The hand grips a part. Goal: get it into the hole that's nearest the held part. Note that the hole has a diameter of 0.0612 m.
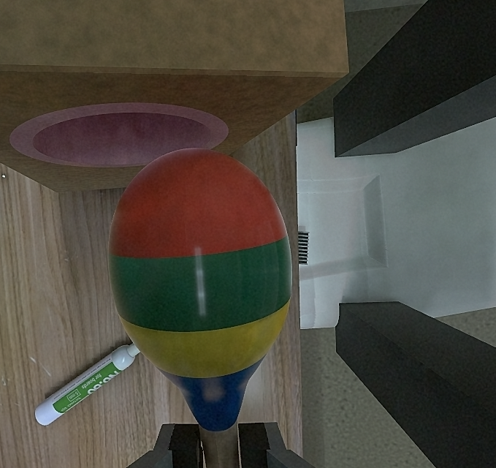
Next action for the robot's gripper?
Swing the part's back end 6 degrees nearer to the camera, pivoting on its leading end. Move the part 1.89 cm to the left and 1.94 cm further from the camera. Then slide it straight in.
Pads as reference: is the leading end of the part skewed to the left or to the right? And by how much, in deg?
1 degree left
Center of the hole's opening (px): (128, 145)
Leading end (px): (186, 149)
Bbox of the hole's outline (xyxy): [32, 112, 211, 164]
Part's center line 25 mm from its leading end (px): (195, 229)
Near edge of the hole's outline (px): (113, 113)
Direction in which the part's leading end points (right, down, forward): [-0.12, -0.98, -0.16]
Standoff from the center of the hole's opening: 0.78 cm
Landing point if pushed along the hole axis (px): (183, 123)
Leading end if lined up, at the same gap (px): (130, 167)
